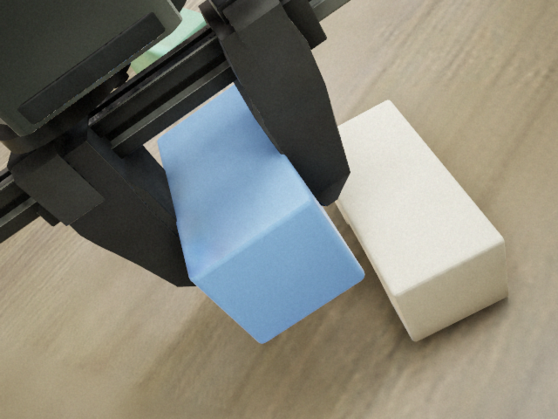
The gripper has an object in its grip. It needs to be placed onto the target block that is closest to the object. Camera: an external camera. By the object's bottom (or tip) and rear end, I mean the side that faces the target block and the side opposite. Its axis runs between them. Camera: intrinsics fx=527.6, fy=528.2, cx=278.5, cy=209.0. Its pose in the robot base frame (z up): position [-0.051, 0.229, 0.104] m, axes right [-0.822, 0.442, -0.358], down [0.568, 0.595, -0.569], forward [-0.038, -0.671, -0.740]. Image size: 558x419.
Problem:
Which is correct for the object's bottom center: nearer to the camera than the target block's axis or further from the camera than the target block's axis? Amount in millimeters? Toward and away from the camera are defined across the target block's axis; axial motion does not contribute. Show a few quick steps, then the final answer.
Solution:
Bottom at (275, 233), target block at (390, 183)
Gap along the axis ≈ 6.6 mm
Pushed straight on, it lands at (284, 246)
Its miss has a component of 10.2 px nearer to the camera
Scale that way ≈ 2.85 px/mm
Offset = 10.2 / 2.85 = 3.6 mm
So: Nearer, 3.6 mm
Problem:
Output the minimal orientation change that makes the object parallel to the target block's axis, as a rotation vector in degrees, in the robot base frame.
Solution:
[-10, -4, 0]
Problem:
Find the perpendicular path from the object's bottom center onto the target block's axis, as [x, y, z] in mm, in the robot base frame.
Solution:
[-33.7, 3.1, 0.0]
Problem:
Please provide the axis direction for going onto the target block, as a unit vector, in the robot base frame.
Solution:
[0.00, 0.00, -1.00]
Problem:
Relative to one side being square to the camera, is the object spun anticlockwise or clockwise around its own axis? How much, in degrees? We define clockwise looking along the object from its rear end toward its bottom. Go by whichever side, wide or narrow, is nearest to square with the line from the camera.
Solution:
Clockwise, 9 degrees
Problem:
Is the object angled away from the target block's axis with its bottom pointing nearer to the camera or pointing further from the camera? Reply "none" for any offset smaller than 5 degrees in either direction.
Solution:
Nearer
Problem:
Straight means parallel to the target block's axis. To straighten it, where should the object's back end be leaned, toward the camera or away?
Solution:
It should be leaned toward the camera.
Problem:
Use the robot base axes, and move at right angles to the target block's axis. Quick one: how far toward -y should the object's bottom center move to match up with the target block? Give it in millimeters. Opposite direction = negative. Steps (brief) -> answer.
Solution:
Move to the right ≈ 33.7 mm, along [-0.98, 0.20, 0.00]
Move further from the camera ≈ 3.6 mm, along [-0.20, -0.98, 0.00]
y: 33.7 × 0.2 + 3.6 × -0.98 = 3.2 mm
So: -3.2
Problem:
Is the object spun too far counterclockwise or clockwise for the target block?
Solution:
Counterclockwise
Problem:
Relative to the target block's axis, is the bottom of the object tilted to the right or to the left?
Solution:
Right
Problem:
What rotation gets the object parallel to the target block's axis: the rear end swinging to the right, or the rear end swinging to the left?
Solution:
Right
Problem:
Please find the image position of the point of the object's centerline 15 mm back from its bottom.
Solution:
(246, 197)
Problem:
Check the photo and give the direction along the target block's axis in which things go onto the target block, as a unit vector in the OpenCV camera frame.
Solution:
[0.36, 0.57, 0.74]
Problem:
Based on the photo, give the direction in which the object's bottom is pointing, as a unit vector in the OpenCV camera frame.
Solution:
[0.48, 0.62, 0.62]
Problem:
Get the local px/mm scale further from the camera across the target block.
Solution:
2.9
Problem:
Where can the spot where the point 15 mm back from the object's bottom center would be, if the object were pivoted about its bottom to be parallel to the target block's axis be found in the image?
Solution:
(253, 200)
